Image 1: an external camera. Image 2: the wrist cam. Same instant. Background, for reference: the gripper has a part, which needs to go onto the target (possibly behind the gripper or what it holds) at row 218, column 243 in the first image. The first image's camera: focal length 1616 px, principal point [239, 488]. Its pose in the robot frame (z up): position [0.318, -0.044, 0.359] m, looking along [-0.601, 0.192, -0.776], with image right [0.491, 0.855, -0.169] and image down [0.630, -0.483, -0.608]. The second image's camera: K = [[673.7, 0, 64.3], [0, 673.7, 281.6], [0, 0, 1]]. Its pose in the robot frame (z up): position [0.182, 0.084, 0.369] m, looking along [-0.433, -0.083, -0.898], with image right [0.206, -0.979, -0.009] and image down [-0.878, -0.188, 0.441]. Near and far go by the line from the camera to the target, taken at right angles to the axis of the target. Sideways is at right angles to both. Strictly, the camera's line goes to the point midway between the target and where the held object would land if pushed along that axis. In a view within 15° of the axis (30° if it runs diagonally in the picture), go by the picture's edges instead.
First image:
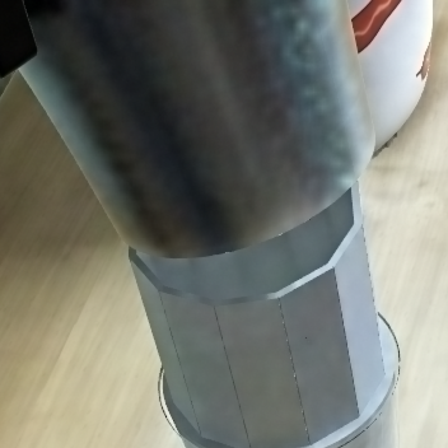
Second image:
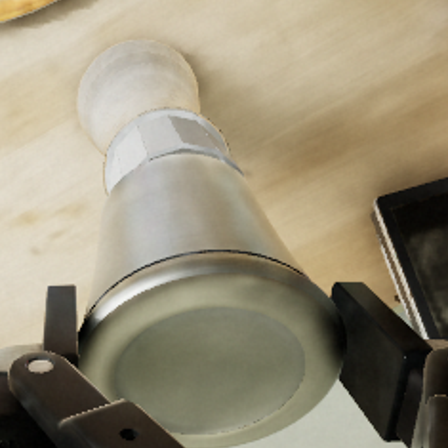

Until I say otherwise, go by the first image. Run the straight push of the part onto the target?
No. Tilt the part's back end 8° to the right and 12° nearer to the camera, pivoting on its leading end. Shift the part 1.6 mm to the left and 2.7 mm nearer to the camera. Then push it straight on.
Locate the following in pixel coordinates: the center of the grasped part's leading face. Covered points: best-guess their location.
[242, 175]
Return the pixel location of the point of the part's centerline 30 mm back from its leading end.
[182, 20]
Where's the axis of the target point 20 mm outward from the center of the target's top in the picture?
[223, 130]
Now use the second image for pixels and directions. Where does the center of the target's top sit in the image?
[183, 209]
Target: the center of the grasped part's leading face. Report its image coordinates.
[177, 221]
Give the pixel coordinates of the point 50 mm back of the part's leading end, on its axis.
[200, 337]
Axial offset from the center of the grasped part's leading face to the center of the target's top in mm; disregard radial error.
7.3 mm
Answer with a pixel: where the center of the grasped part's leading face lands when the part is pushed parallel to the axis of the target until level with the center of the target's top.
[174, 213]
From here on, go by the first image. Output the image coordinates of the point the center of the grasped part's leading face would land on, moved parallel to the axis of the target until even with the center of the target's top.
[249, 207]
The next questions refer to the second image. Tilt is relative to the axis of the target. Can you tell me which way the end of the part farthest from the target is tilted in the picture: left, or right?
Left
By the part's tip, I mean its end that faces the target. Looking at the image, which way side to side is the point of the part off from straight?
Right
